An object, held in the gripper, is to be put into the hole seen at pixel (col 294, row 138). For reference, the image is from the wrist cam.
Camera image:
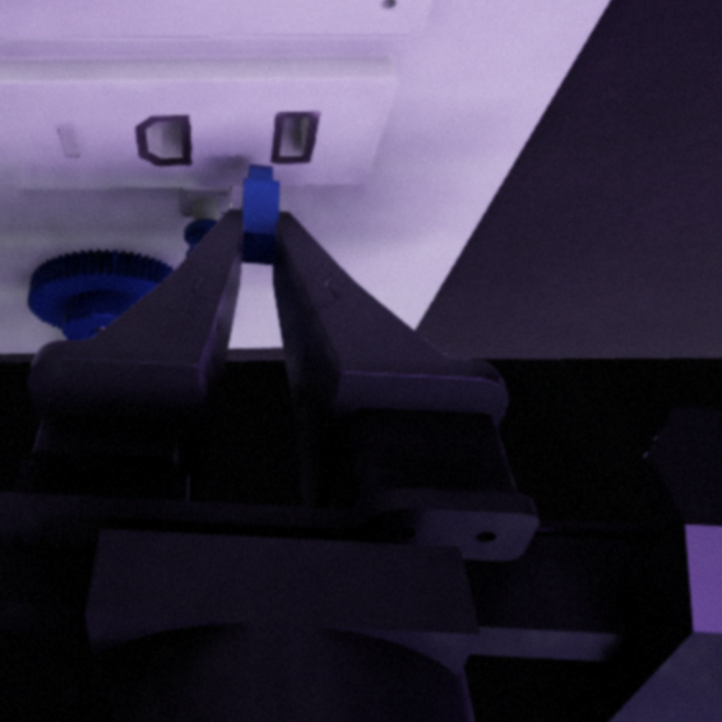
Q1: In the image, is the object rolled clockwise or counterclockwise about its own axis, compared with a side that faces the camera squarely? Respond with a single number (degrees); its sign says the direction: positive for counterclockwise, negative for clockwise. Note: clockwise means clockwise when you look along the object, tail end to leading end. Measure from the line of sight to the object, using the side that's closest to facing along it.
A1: -6

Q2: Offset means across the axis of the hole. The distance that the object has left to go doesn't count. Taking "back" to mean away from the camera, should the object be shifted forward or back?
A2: forward

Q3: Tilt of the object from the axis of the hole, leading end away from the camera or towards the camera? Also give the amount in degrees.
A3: away, 24°

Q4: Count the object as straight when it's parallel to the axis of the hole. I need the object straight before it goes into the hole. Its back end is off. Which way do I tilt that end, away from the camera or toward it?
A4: Away from the camera.

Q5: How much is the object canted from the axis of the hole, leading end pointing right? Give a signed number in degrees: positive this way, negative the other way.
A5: 1

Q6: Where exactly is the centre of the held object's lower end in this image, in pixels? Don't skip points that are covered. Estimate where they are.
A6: [257, 192]

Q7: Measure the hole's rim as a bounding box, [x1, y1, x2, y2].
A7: [278, 117, 311, 159]

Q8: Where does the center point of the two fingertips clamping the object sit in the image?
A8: [262, 220]

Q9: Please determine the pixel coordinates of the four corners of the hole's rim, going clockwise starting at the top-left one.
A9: [284, 117], [311, 117], [303, 158], [278, 159]

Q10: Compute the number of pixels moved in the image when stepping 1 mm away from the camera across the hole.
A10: 2.1

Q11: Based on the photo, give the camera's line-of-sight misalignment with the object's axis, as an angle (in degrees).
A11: 33°

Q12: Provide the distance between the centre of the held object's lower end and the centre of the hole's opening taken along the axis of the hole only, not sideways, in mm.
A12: 11.1 mm

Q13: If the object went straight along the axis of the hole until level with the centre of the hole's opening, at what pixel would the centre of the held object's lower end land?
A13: [255, 161]
